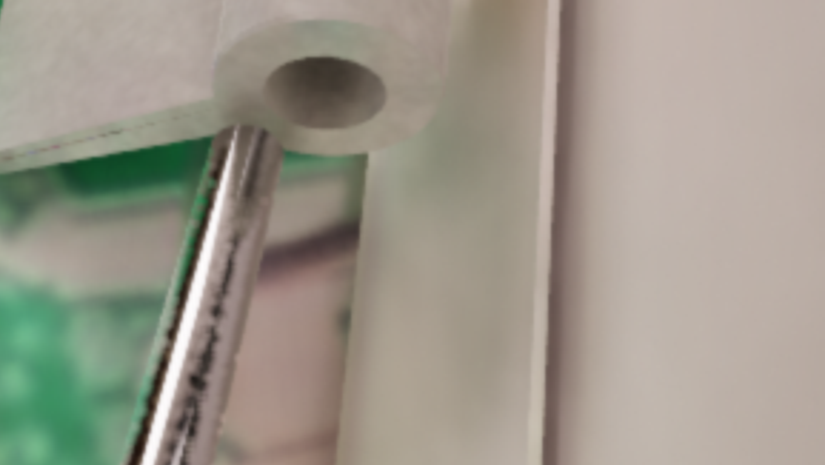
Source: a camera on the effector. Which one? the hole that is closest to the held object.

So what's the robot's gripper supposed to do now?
Tilt the held object's tail end 3° right and 14° farther from the camera, pivoting on its leading end. Shift the held object 6.5 mm right and 7.5 mm closer to the camera. Then guide it straight in.
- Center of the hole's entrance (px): (323, 95)
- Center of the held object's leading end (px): (247, 152)
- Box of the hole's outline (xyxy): [263, 56, 386, 129]
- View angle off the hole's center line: 55°
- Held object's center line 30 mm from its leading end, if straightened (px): (201, 435)
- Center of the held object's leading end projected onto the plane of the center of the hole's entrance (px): (250, 131)
